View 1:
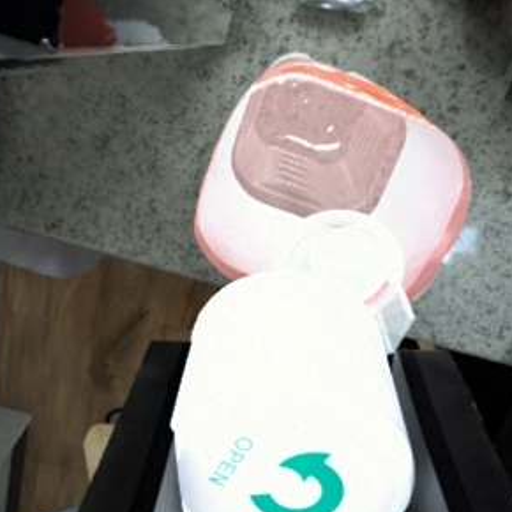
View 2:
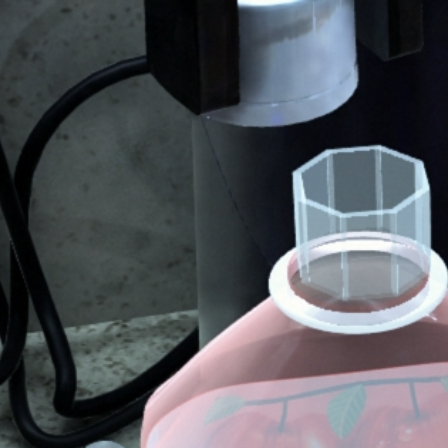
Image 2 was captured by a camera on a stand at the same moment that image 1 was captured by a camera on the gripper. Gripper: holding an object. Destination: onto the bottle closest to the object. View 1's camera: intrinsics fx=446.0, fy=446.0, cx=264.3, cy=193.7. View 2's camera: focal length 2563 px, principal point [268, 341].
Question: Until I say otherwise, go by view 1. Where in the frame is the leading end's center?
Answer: [286, 351]
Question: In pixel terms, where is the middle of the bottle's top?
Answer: [353, 316]
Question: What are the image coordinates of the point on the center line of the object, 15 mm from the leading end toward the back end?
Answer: [284, 427]
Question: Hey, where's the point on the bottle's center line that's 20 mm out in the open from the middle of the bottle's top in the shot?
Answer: [368, 387]
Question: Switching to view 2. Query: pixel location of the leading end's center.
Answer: [269, 83]
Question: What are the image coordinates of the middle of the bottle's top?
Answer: [361, 180]
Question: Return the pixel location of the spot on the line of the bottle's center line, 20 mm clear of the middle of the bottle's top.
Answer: [358, 82]
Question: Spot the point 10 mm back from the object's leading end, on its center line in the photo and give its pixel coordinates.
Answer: [266, 32]
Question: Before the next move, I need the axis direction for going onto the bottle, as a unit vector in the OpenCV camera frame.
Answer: [0.05, 0.82, 0.57]
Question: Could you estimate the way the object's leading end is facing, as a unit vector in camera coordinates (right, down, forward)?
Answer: [0.04, 0.82, 0.57]
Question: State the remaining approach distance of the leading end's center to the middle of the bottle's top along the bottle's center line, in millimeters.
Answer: 20.4 mm
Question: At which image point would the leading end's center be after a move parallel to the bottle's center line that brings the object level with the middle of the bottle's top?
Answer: [274, 184]
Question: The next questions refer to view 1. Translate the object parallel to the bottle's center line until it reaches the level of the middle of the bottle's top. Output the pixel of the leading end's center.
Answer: [287, 286]
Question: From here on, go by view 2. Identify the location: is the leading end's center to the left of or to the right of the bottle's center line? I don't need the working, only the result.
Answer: Left
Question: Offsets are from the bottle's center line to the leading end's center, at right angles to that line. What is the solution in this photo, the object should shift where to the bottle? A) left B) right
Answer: B
